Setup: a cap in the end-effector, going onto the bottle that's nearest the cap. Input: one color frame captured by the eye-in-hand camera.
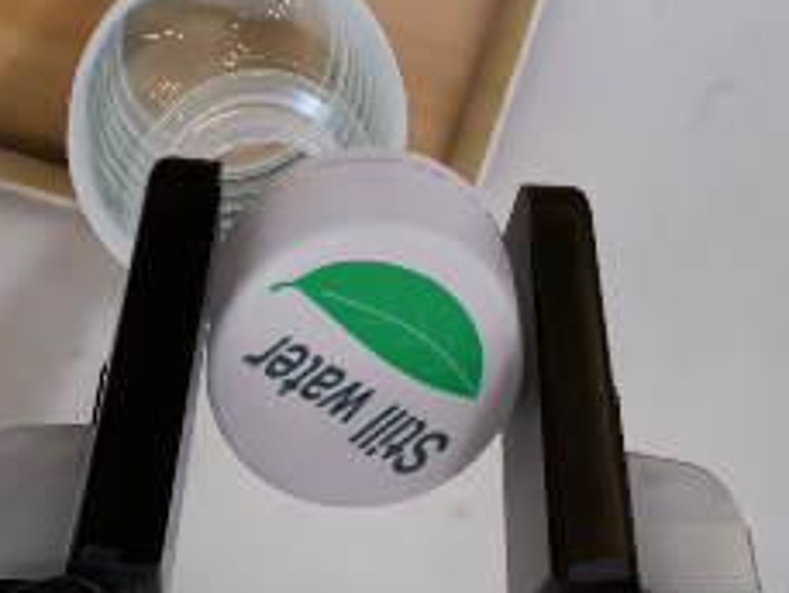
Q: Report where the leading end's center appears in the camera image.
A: (363, 282)
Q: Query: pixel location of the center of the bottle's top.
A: (260, 230)
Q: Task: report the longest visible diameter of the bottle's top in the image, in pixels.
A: 215 px
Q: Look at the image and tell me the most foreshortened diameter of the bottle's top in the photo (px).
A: 197 px
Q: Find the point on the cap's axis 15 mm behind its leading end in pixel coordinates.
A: (367, 369)
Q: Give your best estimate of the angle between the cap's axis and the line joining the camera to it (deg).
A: 32 degrees
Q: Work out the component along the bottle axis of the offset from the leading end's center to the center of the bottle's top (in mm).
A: 19 mm
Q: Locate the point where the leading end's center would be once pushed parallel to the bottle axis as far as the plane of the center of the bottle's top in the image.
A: (342, 232)
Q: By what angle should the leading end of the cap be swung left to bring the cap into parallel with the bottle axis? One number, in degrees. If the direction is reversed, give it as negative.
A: 10
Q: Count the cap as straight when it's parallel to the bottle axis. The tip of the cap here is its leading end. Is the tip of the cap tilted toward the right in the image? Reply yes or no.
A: yes
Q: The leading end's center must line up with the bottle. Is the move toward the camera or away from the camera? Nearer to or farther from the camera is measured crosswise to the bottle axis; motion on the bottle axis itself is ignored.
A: toward
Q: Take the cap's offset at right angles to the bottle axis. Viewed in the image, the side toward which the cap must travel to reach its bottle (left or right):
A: Left
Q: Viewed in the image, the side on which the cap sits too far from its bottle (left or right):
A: Right
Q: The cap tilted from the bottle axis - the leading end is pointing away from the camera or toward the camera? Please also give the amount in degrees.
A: toward, 11 degrees
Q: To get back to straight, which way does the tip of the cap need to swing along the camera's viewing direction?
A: Away from the camera
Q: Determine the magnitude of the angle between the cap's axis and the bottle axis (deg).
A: 15 degrees
